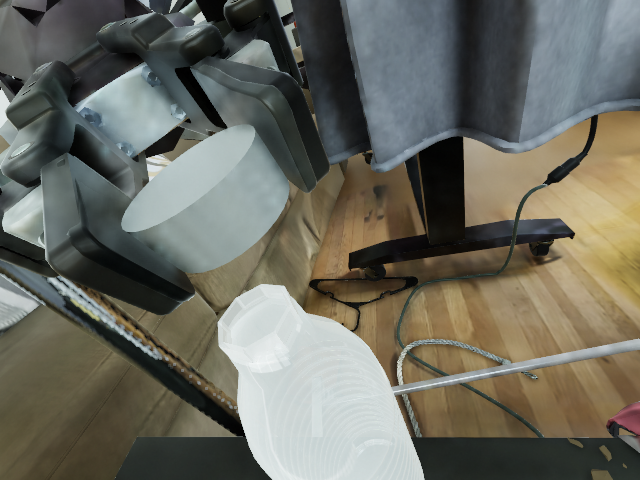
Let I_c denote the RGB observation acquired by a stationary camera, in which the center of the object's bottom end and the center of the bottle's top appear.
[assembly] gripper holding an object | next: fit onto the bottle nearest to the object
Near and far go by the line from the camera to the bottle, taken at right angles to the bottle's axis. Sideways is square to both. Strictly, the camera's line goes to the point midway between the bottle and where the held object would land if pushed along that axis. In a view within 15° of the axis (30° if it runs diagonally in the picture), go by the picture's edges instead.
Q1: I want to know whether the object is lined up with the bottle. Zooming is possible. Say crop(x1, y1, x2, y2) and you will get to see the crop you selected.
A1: crop(100, 100, 450, 450)
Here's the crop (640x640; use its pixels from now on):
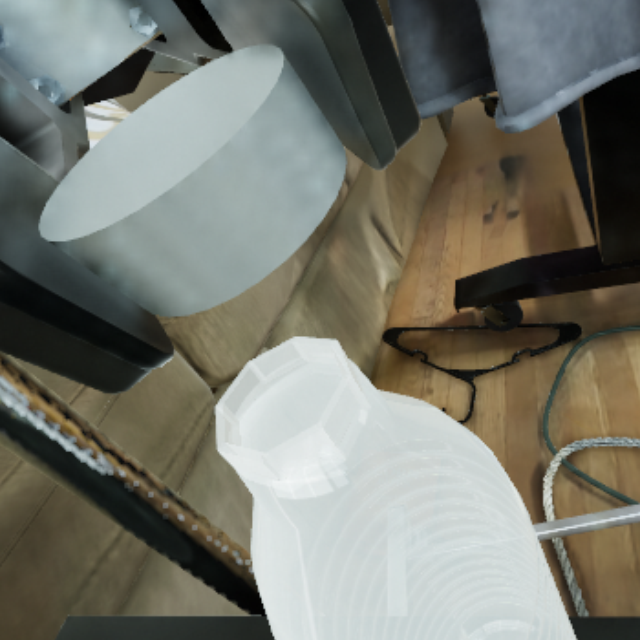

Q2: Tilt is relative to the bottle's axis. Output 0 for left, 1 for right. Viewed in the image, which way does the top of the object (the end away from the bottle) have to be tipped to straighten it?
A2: 1

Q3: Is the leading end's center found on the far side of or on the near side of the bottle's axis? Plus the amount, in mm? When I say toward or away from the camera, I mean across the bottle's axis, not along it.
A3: 7.3 mm to the near side

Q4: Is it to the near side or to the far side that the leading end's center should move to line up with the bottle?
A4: Far side

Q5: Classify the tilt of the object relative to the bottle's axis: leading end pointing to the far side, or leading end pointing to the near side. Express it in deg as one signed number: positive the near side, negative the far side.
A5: -5

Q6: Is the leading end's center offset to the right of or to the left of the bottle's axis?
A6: Right

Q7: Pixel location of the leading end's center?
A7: (238, 211)

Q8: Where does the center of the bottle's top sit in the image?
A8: (281, 391)

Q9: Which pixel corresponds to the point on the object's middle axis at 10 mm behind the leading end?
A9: (176, 146)

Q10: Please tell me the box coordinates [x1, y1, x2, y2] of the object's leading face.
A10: [135, 129, 346, 316]

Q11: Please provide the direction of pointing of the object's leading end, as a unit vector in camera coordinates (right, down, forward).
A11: [0.42, 0.62, 0.66]

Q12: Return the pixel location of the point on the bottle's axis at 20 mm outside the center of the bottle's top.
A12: (214, 304)

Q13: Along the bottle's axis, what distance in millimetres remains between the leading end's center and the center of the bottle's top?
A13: 32.6 mm

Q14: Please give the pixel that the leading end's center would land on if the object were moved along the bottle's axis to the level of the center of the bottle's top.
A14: (345, 381)
